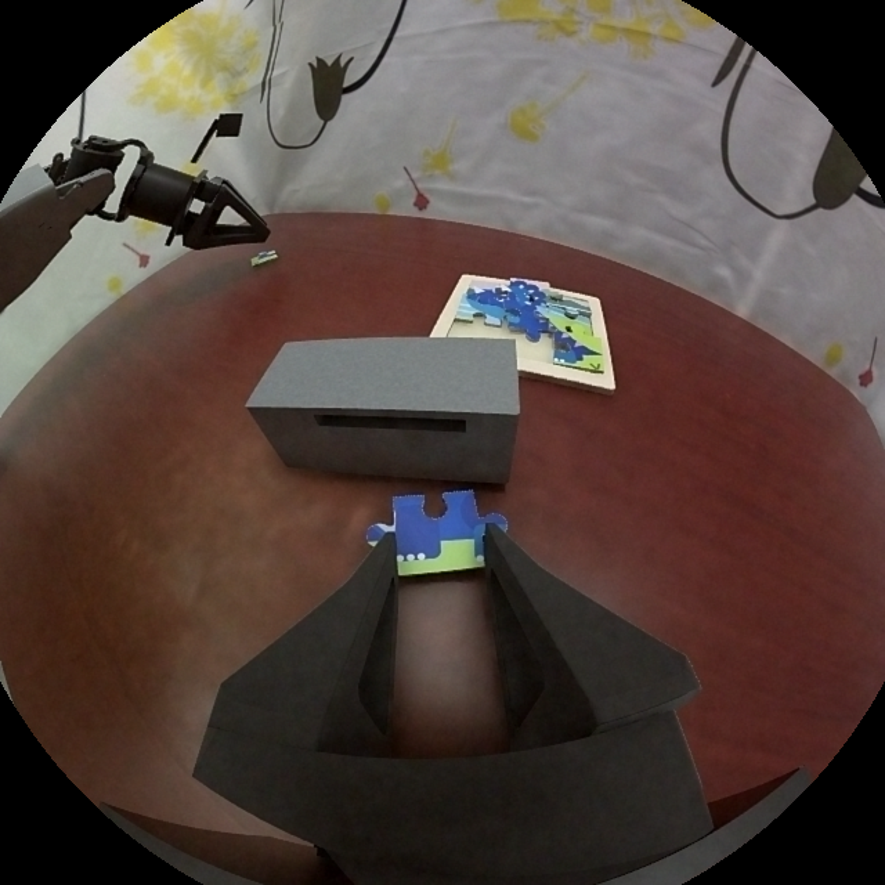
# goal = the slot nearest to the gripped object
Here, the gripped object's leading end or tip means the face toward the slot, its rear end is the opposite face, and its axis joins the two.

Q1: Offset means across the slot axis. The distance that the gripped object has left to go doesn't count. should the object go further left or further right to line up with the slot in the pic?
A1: further left

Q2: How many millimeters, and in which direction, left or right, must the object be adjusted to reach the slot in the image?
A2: 21.2 mm, left

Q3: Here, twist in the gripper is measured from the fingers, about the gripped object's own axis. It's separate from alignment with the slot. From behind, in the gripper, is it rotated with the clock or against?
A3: with

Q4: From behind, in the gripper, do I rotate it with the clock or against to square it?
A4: against

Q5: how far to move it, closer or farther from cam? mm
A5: closer, 21.7 mm

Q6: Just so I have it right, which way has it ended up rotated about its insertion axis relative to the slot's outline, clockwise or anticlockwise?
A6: Clockwise

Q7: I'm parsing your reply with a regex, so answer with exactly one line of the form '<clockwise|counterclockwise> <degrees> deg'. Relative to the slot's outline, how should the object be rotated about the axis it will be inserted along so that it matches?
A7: counterclockwise 7 deg

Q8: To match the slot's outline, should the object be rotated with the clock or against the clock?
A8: against

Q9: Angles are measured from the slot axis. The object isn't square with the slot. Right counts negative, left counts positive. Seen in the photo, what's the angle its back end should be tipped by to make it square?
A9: 14°

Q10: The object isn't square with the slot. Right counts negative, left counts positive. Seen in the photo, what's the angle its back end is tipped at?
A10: -14°

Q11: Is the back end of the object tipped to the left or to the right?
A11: right
